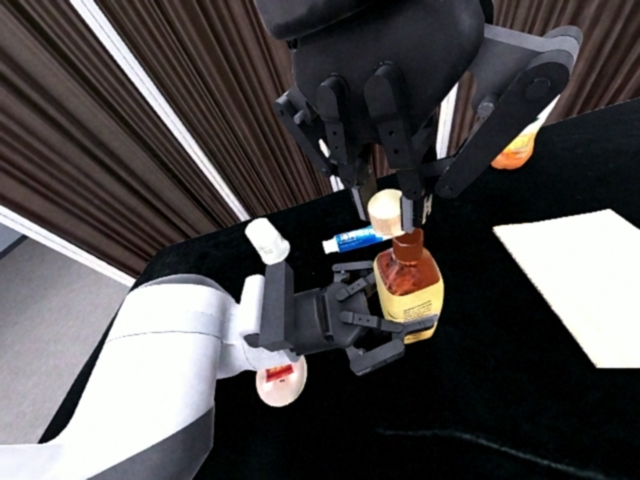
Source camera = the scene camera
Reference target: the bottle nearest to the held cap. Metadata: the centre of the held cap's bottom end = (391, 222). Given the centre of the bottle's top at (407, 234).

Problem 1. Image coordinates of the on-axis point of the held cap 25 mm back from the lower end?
(387, 203)
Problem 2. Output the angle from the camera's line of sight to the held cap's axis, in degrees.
37°
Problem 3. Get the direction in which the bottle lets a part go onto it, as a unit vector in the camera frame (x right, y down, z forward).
[0.29, 0.64, 0.71]
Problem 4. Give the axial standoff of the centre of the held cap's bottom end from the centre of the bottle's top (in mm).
3.8 mm
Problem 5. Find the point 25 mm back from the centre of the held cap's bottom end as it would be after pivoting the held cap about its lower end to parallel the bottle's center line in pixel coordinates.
(389, 200)
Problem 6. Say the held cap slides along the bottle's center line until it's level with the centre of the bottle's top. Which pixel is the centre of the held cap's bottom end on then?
(391, 226)
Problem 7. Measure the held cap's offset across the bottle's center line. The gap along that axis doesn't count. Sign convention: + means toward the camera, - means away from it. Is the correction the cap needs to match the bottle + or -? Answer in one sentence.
The correction is +.
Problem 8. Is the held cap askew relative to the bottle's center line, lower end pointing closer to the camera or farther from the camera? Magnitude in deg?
Farther, 7°
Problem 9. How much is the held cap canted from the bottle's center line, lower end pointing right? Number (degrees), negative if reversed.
4
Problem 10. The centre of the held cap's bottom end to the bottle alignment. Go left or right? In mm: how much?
Right, 12.5 mm
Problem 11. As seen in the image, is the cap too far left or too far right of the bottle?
Too far left
